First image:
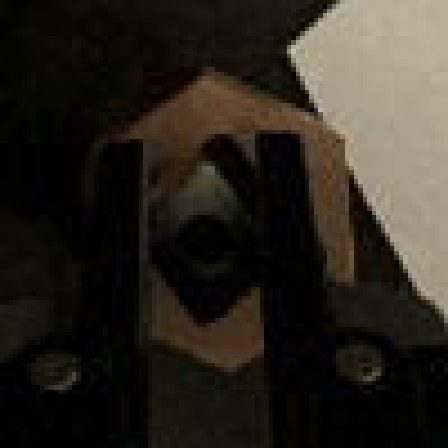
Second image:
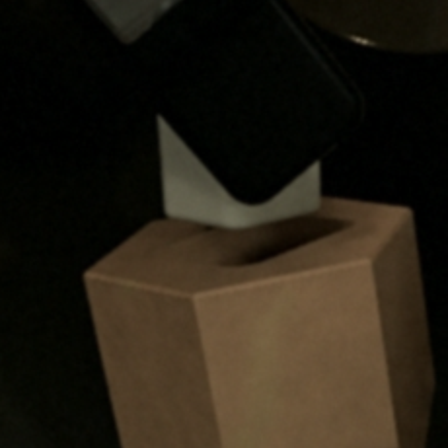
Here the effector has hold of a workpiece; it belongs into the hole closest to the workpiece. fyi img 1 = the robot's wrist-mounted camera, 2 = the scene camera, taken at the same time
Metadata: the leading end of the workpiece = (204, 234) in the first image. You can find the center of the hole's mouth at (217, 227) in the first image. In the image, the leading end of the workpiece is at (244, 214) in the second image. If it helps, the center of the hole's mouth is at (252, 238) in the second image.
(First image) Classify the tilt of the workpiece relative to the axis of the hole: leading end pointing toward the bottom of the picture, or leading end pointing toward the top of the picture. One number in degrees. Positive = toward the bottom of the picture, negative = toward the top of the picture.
6.7

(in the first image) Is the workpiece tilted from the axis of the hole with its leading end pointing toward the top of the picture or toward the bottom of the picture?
down

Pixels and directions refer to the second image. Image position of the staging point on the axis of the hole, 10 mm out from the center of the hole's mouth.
(240, 169)

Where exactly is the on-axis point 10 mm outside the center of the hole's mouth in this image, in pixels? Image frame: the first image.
(218, 241)

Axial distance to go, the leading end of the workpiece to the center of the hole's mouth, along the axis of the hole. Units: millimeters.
3.2 mm

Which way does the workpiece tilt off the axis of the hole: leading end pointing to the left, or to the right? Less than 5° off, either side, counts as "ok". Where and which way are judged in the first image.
ok

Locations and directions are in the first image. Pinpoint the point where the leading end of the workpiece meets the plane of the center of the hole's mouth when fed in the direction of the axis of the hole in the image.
(204, 230)

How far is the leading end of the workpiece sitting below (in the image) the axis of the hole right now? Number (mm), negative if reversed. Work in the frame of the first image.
0.5

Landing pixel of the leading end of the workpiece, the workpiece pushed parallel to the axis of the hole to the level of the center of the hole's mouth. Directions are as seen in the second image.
(247, 235)

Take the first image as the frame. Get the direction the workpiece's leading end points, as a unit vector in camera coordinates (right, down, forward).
[0.03, -0.04, 1.00]

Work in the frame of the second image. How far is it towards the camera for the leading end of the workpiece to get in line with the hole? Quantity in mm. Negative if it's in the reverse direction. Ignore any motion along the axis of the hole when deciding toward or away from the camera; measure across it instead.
1.9

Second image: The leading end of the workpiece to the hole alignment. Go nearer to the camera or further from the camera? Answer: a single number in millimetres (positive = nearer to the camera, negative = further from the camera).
1.9
